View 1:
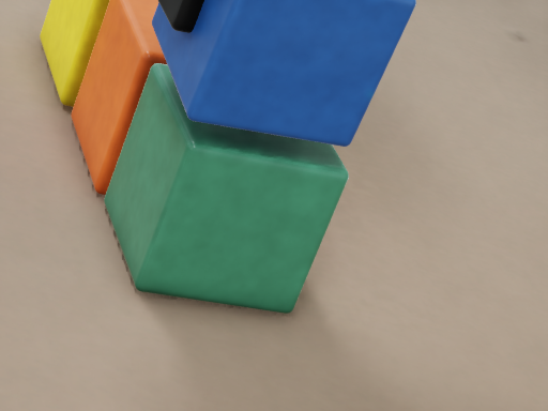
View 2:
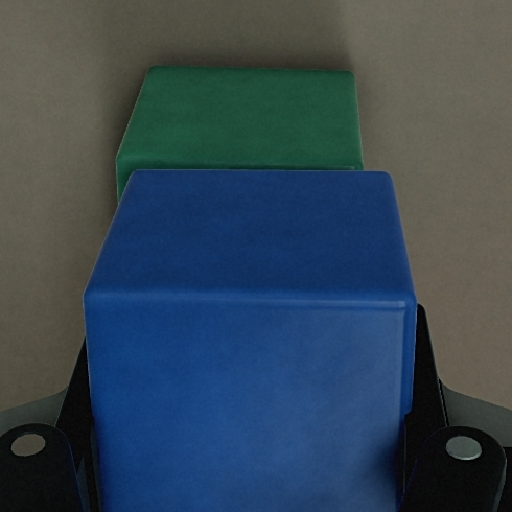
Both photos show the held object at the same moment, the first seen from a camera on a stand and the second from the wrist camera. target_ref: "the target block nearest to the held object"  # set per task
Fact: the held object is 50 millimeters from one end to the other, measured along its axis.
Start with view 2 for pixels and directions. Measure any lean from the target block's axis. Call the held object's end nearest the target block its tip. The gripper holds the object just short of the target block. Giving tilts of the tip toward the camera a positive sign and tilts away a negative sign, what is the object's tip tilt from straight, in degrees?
-5°
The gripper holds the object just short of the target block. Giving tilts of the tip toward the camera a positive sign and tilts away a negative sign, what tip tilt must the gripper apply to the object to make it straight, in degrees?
+5°
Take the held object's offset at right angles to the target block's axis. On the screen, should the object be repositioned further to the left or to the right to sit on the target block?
It should be repositioned further to the left.
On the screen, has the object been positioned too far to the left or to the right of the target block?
It has been positioned too far to the right.
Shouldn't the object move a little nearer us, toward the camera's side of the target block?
No
